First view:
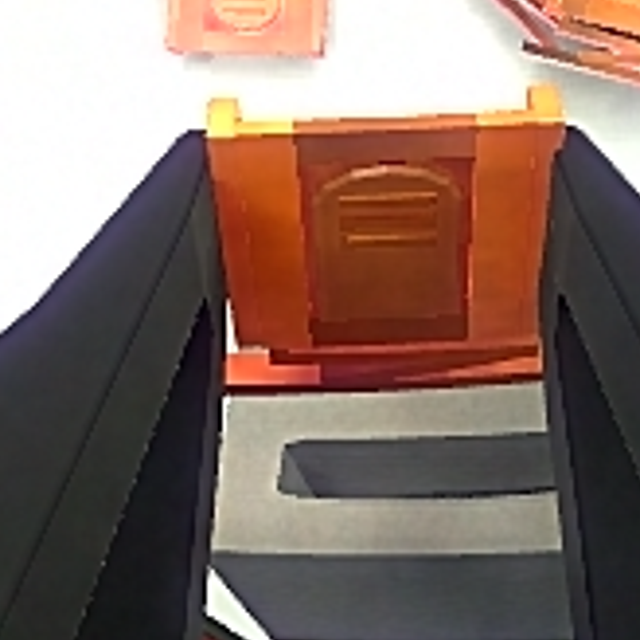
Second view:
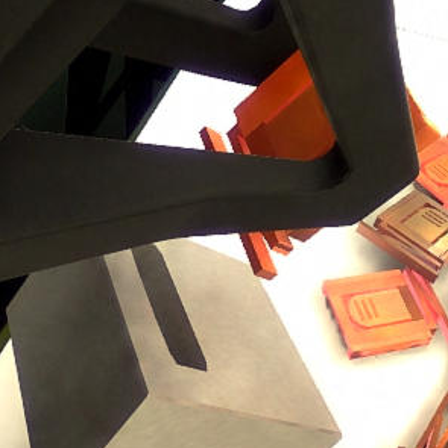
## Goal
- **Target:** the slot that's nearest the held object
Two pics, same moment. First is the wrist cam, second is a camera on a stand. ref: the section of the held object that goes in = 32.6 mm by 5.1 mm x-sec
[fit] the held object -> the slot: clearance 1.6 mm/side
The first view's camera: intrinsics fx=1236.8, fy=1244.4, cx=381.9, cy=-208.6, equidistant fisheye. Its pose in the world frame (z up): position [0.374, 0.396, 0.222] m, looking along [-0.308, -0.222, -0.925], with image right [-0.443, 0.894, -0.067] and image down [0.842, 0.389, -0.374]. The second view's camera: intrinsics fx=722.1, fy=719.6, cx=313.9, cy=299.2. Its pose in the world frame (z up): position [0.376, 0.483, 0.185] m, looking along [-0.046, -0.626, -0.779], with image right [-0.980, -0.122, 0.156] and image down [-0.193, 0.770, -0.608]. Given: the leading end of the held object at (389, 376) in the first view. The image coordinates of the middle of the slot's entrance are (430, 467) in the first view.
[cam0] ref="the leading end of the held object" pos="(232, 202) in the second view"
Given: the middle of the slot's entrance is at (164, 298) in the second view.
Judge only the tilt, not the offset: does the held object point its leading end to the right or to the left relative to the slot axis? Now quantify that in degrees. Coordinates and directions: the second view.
10° left

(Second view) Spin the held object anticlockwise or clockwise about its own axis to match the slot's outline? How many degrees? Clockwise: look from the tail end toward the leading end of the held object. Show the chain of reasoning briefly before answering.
Across its leading end, its midline runs from (206, 136) to (262, 278)
Matched to the slot, that would run from (215, 141) to (252, 273)
So it's rolled about 8° anticlockwise
Answer: 8° clockwise

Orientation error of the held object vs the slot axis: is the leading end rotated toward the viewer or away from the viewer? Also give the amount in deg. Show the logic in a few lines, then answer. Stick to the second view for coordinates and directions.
If it were straight, the held object would be seen about 71° from end-on
It's seen about 66° from end-on
Its tail end leans 71 - 66 = 5° toward the viewer, so its leading end points away from the viewer
Answer: 5° away
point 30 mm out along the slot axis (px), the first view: (375, 328)
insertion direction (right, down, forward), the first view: [0.21, 0.84, 0.50]
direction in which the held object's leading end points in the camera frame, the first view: [0.01, 0.89, 0.46]
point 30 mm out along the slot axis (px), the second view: (260, 177)
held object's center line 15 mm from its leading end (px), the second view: (295, 149)
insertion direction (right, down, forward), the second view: [-0.62, 0.70, 0.35]
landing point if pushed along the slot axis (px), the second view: (158, 297)
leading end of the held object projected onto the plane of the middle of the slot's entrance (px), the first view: (431, 479)

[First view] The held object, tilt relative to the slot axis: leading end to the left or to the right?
left

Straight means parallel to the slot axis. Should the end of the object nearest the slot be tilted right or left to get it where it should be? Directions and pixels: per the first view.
right
